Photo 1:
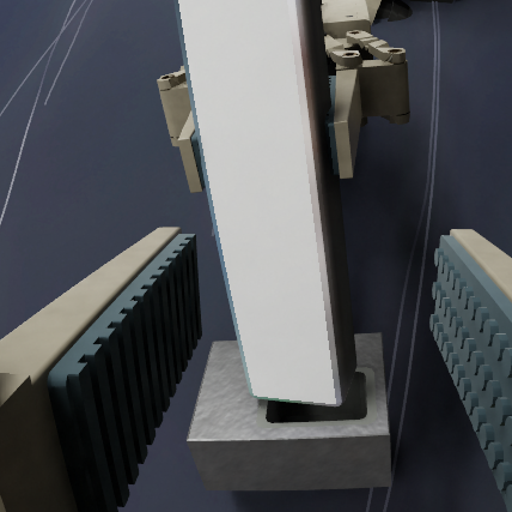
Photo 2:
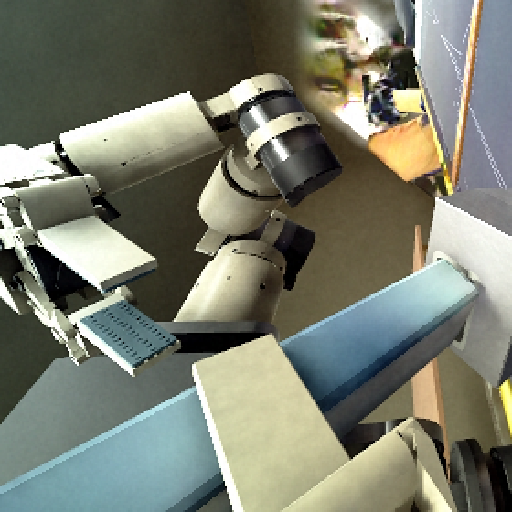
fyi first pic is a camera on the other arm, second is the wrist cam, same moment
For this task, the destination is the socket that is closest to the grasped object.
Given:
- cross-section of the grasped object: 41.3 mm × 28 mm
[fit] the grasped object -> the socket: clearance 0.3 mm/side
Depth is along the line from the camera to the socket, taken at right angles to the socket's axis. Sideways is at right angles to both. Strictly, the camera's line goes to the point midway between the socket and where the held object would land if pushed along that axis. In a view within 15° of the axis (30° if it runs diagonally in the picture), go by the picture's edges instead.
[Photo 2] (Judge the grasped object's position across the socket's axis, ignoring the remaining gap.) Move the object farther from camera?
Yes

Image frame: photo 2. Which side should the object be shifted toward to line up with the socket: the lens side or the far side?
the far side

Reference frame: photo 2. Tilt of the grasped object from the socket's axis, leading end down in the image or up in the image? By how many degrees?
up, 3°

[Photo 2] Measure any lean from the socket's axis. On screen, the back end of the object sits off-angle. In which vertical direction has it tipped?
Down

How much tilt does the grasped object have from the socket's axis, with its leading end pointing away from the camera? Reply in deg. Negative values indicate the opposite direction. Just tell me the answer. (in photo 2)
4

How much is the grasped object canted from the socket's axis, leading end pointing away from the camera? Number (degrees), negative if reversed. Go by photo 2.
4

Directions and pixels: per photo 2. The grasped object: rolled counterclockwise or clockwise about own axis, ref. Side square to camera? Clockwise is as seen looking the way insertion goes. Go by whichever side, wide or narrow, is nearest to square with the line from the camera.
counterclockwise

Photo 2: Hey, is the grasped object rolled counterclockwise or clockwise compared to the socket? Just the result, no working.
clockwise

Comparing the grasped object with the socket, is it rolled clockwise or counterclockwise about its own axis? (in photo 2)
clockwise

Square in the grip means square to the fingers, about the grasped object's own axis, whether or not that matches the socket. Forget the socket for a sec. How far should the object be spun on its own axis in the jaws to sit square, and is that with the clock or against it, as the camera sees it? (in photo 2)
12 degrees against the clock

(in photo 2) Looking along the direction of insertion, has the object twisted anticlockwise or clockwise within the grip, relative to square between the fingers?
clockwise
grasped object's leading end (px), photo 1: (304, 384)
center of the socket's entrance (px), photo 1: (317, 396)
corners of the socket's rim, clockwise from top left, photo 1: (271, 375), (365, 371), (367, 419), (264, 423)
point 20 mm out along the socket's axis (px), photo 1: (311, 361)
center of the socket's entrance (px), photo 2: (449, 299)
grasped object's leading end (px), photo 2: (450, 299)
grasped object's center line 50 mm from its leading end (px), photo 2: (379, 347)
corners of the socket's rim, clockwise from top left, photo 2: (437, 255), (475, 281), (461, 344), (426, 315)
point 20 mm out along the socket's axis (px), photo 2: (423, 314)
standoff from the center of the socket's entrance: 4.2 mm
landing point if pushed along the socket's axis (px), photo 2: (455, 296)
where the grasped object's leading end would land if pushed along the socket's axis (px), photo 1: (305, 391)
